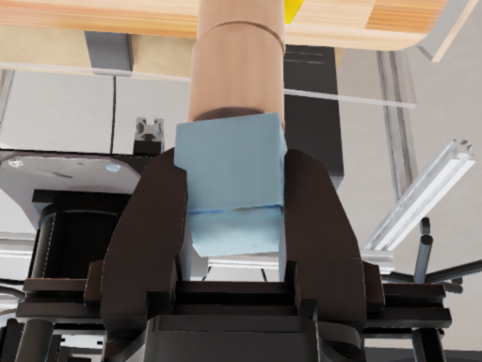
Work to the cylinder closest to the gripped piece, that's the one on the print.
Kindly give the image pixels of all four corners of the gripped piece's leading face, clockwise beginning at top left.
(175, 122), (278, 110), (292, 166), (202, 174)
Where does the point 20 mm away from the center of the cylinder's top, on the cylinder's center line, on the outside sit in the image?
(234, 194)
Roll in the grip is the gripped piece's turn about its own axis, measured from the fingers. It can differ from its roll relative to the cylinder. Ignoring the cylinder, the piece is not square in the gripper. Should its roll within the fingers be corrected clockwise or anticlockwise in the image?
Clockwise
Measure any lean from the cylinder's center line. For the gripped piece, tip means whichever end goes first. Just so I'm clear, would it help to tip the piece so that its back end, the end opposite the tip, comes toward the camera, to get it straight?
No
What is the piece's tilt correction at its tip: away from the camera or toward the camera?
The tip needs 1.5° toward the camera.
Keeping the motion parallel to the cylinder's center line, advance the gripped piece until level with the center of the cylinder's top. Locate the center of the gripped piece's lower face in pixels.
(237, 135)
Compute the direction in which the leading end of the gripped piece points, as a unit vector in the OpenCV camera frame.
[0.01, -0.87, 0.48]
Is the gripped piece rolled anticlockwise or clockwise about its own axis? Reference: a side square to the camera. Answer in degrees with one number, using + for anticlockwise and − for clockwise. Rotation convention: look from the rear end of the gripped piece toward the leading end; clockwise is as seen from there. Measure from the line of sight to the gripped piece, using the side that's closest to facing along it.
12.1
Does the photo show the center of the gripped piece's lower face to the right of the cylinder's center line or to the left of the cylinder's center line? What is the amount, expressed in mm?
Right, 0.5 mm
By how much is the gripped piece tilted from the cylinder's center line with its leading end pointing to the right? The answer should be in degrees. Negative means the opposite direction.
-0.4
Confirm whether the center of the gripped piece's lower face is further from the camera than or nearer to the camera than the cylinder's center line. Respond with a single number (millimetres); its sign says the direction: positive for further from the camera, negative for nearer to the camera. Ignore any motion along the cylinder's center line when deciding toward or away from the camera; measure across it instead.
0.8
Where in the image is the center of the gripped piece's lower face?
(237, 145)
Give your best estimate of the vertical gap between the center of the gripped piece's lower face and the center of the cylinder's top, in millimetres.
3.4 mm
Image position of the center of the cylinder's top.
(235, 134)
